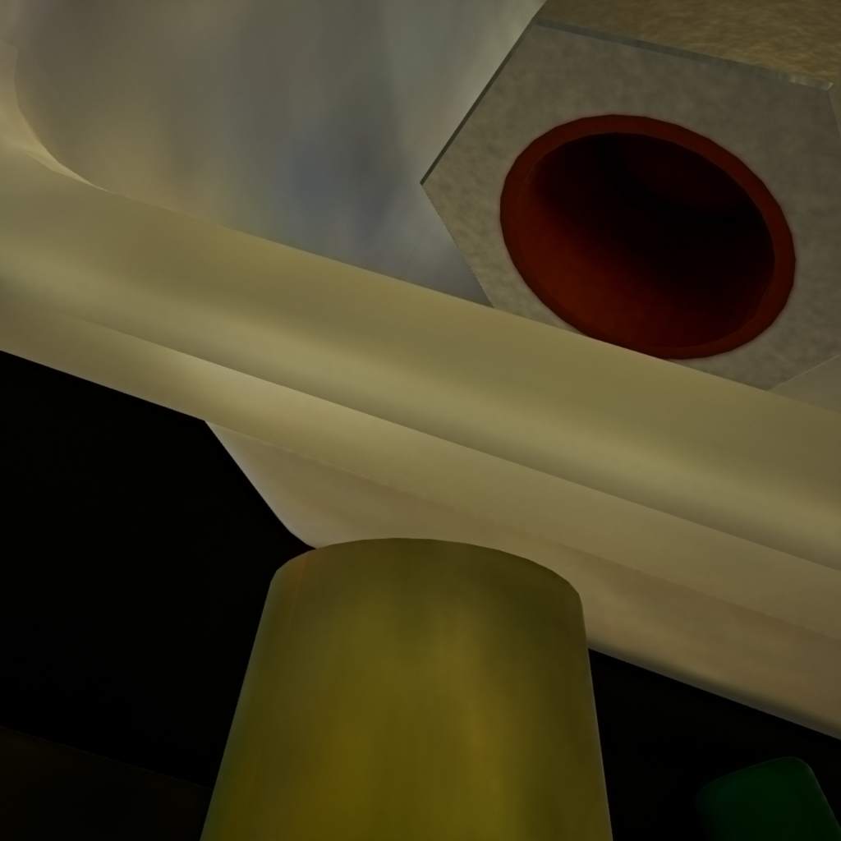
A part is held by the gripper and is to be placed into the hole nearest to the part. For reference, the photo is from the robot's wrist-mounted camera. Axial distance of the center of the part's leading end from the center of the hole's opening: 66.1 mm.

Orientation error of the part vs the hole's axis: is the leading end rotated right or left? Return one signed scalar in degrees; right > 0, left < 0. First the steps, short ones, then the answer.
Leading end at (425, 604)
20 mm back along its center line: (410, 812)
If it were straight, that would be at (324, 784)
The difference has a component of 89.4 px right
At about 10.98 px/mm, that's 89.4 / 10.98 = 8.1 mm
Its back end leans asin(8.1 / 20) = 24° that way, so its leading end points left
Final answer: -24
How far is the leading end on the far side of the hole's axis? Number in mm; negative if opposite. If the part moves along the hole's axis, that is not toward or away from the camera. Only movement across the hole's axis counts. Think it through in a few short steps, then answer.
Leading end at (425, 604), hole at (636, 250)
Gap along the axis ≈ 66.1 mm
Pushed straight in, it lands at (643, 216)
Its miss has a component of 33.6 px to the near side
Scale that way ≈ 5.31 px/mm
Offset = 33.6 / 5.31 = 6.3 mm
Final answer: -6.3
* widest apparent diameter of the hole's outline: 268 px
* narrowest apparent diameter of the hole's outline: 200 px
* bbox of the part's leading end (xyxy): [269, 537, 582, 655]
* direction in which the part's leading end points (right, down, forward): [0.07, -0.84, 0.54]
